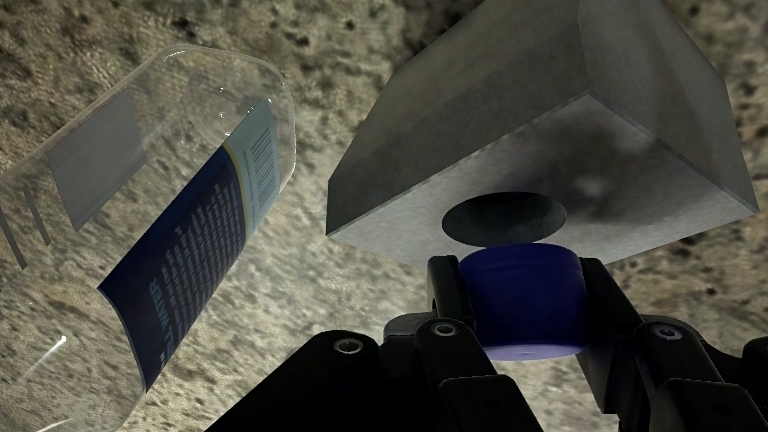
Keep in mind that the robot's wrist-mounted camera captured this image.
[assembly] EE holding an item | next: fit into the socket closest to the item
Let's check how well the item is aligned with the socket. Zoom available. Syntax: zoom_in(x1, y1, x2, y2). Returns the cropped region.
zoom_in(330, 120, 630, 420)
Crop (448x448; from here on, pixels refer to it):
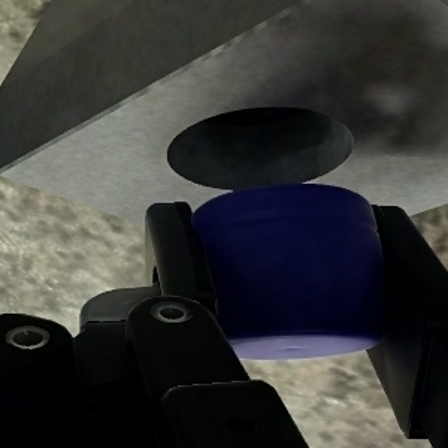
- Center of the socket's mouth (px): x=258, y=152
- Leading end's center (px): x=278, y=208
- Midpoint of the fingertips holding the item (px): x=269, y=257
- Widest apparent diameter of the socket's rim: 188 px
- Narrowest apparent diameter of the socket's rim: 83 px
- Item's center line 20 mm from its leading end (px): x=290, y=328
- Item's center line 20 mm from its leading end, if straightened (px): x=289, y=324
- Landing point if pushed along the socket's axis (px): x=272, y=149
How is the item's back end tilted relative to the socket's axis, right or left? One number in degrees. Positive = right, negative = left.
0
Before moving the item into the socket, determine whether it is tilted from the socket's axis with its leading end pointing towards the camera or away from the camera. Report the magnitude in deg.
Towards, 7 degrees
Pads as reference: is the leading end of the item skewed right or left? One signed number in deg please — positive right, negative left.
-2
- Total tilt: 7 degrees
